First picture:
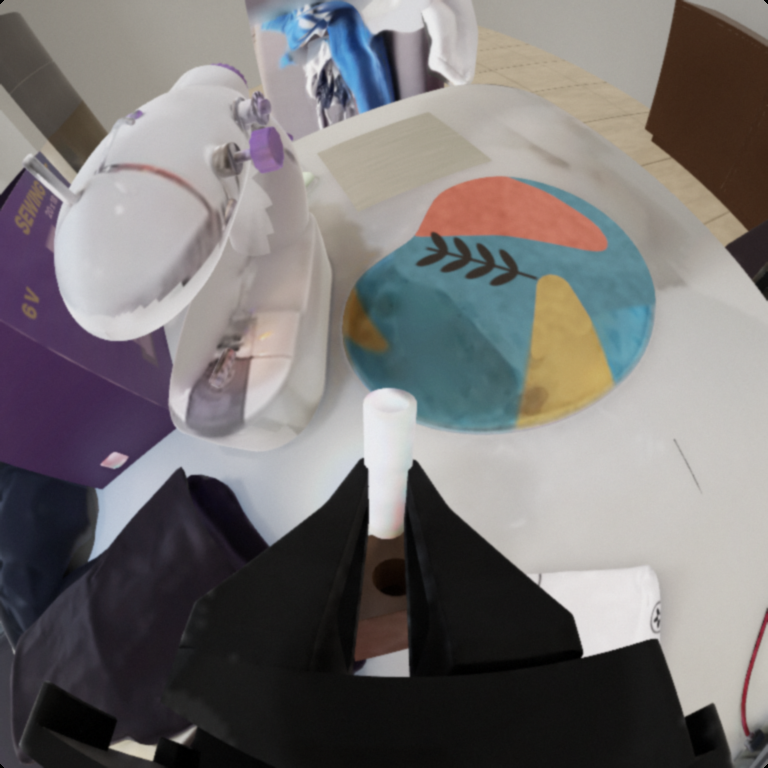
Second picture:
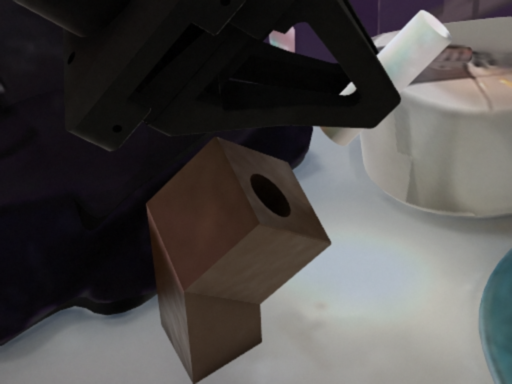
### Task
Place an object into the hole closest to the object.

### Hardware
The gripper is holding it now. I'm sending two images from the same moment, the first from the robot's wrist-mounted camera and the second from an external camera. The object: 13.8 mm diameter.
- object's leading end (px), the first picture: [386, 523]
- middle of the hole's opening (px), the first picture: [396, 576]
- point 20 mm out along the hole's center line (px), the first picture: [396, 545]
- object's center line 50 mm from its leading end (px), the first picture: [390, 401]
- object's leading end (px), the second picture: [332, 131]
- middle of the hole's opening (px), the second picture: [270, 195]
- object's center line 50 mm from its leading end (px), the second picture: [436, 25]
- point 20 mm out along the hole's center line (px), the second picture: [310, 159]
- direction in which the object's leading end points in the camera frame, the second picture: [-0.61, 0.63, 0.47]
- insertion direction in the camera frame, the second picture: [-0.68, 0.62, 0.40]
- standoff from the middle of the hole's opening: 31.3 mm
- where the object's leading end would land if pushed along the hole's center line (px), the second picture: [269, 188]
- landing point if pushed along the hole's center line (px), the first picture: [386, 575]
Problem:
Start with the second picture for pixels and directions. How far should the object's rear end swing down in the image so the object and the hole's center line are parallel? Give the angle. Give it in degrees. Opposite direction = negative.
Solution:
+3
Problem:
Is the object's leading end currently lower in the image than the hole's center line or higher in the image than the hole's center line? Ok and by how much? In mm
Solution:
higher, 2.1 mm
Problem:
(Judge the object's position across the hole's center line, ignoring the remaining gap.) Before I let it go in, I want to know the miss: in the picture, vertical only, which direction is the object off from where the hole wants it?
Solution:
Up
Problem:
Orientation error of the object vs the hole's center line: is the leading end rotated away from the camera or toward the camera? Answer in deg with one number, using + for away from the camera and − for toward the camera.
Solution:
+4
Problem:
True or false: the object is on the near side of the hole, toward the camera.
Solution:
False
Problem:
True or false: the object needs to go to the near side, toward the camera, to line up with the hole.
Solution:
True
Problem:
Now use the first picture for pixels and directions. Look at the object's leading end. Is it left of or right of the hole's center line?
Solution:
left
